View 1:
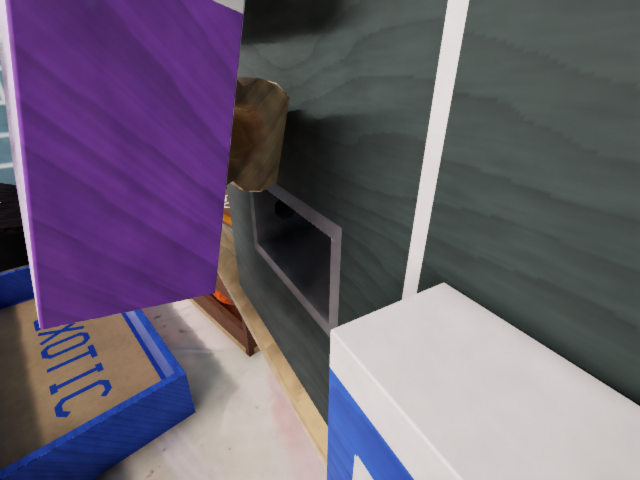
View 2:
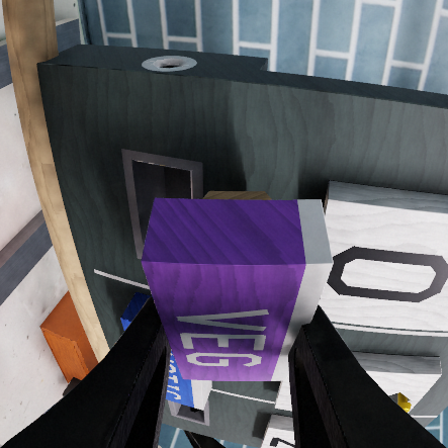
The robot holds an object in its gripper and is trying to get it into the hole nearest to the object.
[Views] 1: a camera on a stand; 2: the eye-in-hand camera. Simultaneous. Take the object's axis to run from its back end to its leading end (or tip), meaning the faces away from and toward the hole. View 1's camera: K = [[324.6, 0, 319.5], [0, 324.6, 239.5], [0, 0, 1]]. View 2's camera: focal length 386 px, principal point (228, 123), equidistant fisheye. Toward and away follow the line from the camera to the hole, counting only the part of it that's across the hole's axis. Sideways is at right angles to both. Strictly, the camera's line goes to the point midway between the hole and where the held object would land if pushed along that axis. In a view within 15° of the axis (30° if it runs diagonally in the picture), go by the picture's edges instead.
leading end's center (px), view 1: (234, 127)
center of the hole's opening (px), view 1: (284, 240)
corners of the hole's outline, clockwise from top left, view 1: (252, 179), (329, 238), (327, 321), (258, 242)
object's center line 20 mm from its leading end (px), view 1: (131, 110)
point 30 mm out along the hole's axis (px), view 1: (155, 274)
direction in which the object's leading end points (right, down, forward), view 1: [0.73, -0.09, 0.68]
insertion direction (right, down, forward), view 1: [0.86, -0.23, 0.45]
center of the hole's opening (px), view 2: (165, 217)
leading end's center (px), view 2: (236, 232)
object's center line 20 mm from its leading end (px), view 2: (236, 289)
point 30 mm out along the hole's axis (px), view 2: (126, 277)
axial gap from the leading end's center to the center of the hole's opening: 0.008 m
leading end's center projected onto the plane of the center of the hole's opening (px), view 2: (242, 217)
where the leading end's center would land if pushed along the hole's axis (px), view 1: (267, 124)
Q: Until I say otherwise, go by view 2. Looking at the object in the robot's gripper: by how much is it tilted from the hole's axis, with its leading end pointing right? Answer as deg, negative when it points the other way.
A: -17
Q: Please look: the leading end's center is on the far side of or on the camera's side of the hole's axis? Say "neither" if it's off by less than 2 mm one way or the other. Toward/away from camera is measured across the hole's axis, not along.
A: camera's side
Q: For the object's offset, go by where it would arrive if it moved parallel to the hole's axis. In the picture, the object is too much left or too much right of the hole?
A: Too much right
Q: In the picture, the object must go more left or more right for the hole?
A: More left
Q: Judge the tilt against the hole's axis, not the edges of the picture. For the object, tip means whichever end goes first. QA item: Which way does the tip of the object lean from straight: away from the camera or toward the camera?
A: The tip leans 5° toward the camera.
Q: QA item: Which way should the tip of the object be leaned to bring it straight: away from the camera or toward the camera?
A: The tip should be leaned 5° away from the camera.
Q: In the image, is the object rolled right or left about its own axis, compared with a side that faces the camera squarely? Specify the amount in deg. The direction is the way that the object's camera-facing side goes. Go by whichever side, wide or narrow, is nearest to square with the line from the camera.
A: 0 degrees
